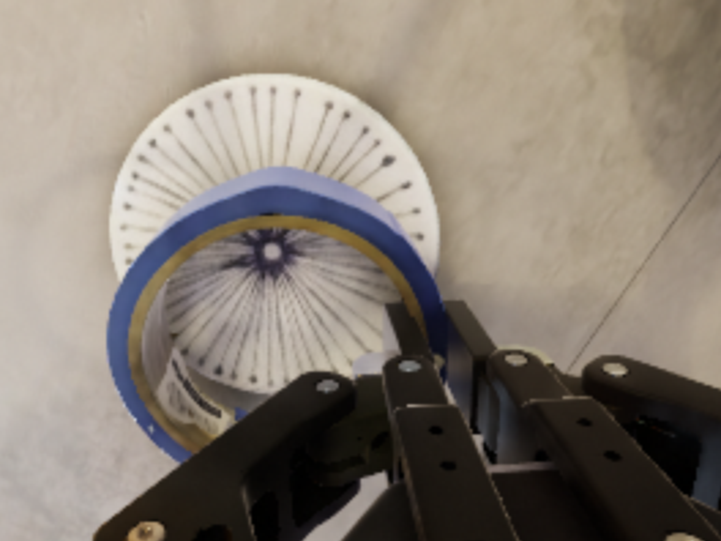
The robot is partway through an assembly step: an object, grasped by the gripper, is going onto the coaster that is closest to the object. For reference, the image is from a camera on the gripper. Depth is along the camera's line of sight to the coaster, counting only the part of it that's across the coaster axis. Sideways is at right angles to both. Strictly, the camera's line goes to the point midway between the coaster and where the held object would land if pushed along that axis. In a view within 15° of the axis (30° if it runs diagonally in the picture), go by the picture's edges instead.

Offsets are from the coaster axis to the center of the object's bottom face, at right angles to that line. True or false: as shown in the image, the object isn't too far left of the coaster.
True
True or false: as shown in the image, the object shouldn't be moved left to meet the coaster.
False
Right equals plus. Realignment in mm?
-10.8 mm
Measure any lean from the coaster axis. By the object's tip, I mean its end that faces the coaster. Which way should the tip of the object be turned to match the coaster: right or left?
Right
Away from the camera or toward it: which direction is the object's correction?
Toward the camera.
